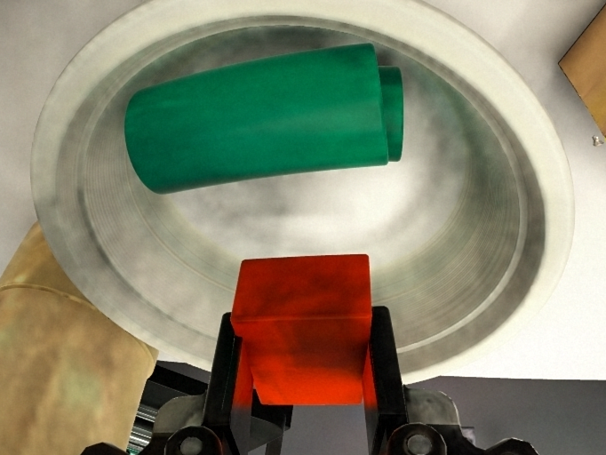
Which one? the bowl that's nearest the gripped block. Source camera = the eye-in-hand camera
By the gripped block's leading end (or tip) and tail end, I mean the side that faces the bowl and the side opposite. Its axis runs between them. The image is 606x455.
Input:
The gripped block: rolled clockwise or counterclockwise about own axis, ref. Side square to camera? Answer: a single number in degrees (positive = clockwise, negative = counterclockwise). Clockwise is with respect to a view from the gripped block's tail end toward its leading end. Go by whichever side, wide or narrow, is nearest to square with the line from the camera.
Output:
-5
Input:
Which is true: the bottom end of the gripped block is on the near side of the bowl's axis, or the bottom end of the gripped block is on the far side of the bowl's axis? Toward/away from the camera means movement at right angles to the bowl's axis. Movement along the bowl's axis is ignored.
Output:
far side
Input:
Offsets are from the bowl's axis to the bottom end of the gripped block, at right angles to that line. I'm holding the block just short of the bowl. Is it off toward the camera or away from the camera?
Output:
It's off away from the camera.
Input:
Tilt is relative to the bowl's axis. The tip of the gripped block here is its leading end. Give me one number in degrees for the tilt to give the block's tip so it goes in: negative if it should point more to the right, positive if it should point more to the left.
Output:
-4°
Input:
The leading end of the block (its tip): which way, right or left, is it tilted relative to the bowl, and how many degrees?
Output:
Left, 4°
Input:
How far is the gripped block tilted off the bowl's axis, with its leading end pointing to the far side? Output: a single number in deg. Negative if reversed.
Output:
1
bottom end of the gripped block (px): (309, 310)
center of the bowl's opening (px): (287, 269)
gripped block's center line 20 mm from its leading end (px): (306, 369)
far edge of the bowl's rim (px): (275, 379)
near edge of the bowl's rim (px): (318, 17)
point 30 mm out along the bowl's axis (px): (270, 363)
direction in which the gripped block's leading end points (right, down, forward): [0.06, -0.84, 0.53]
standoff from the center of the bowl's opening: 3.4 mm
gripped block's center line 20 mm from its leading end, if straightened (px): (301, 369)
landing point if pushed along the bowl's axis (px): (310, 301)
